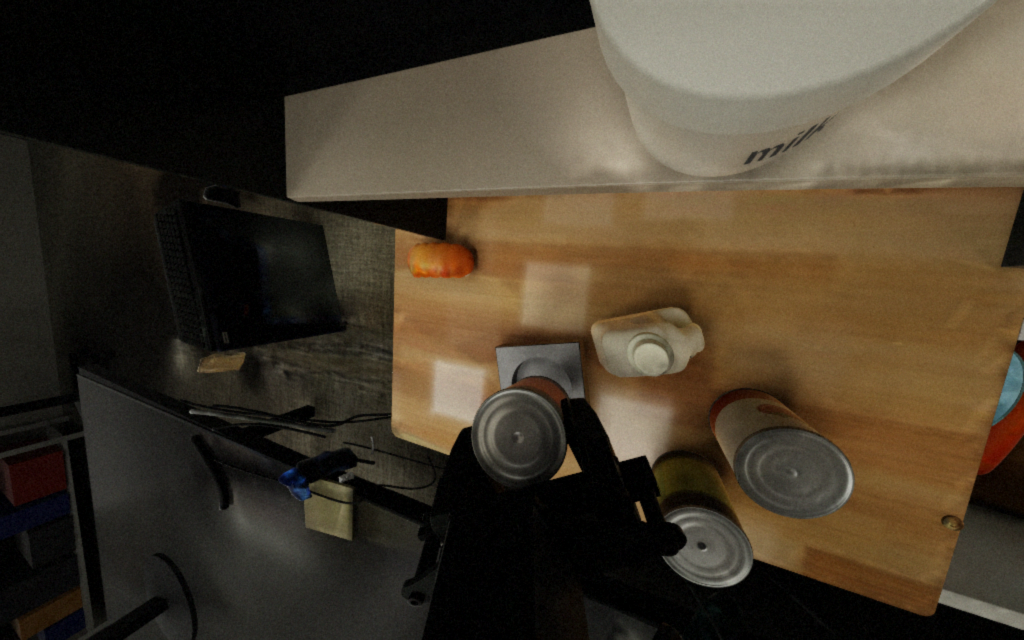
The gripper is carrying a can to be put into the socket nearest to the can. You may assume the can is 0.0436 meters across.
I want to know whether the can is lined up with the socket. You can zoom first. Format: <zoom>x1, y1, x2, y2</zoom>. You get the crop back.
<zoom>450, 330, 620, 500</zoom>
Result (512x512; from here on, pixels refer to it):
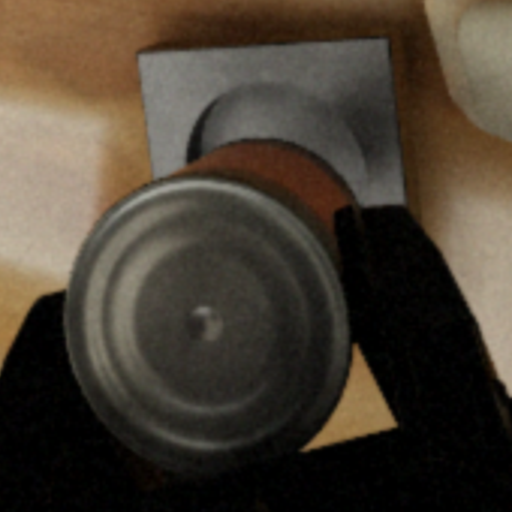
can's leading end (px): [263, 241]
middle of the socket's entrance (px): [272, 174]
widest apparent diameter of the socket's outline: 193 px
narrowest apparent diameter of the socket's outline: 171 px
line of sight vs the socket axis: 25°
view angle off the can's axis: 14°
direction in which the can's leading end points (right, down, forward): [0.23, 0.09, 0.97]
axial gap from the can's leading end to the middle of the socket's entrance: 36.3 mm
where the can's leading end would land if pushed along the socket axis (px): [307, 186]
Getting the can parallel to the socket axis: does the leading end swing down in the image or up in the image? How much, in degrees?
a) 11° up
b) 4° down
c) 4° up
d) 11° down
a
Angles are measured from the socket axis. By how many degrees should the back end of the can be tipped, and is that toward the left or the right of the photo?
9°, toward the left.
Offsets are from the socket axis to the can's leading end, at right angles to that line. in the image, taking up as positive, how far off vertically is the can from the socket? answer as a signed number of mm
-1.8 mm
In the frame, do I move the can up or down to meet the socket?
up
